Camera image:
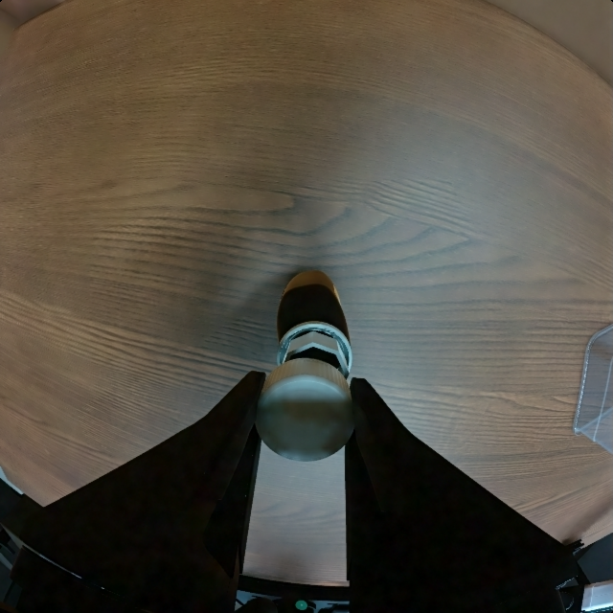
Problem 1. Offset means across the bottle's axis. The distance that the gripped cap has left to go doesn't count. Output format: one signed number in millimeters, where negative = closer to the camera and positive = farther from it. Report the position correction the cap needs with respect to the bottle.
-5.3
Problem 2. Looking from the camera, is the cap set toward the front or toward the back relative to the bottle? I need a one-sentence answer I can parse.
It is set toward the back.
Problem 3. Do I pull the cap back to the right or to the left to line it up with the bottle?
right
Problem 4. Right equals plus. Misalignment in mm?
-2.4 mm
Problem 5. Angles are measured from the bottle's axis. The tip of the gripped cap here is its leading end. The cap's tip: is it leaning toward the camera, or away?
away
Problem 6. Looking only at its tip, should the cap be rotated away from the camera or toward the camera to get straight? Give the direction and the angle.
Toward the camera, 7°
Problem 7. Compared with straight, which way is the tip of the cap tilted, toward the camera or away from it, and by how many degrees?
Away from the camera, 7°
